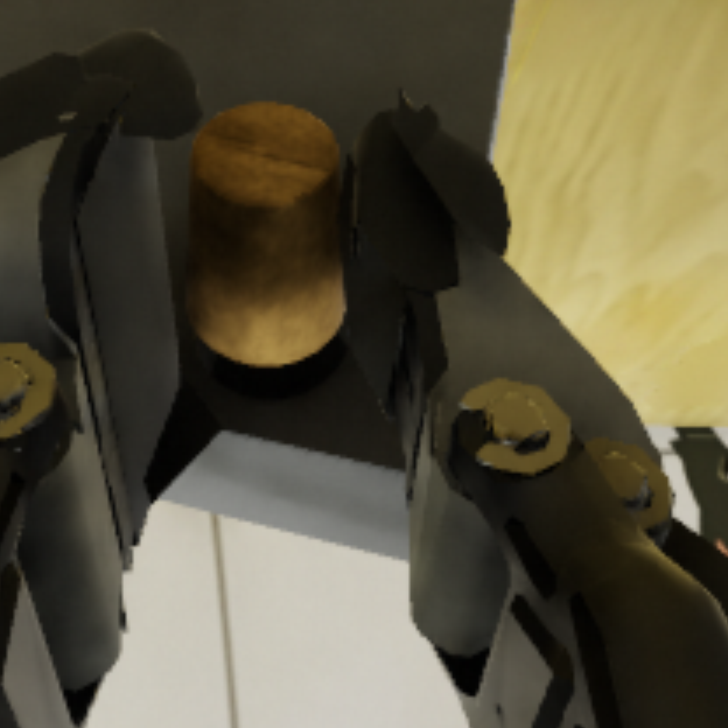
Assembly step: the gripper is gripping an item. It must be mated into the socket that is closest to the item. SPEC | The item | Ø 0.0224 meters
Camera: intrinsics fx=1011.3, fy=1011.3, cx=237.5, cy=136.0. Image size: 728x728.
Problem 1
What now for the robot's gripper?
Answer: Swing the item's tail end 6 deg to the left and 5 deg nearer to the camera, pivoting on its leading end. Then push it straight in.

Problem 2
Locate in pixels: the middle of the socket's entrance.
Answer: [272, 324]

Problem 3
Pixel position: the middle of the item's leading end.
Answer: [265, 299]

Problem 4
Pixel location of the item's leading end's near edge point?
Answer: [280, 368]

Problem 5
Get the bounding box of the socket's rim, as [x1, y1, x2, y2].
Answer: [193, 255, 352, 400]

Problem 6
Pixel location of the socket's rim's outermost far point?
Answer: [258, 257]

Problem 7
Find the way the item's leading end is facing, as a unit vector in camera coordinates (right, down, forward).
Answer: [0.02, 0.70, 0.71]

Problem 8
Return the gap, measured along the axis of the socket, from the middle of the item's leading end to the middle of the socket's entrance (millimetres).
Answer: 7.9

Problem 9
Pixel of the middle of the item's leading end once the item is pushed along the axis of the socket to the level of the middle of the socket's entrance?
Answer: [270, 325]
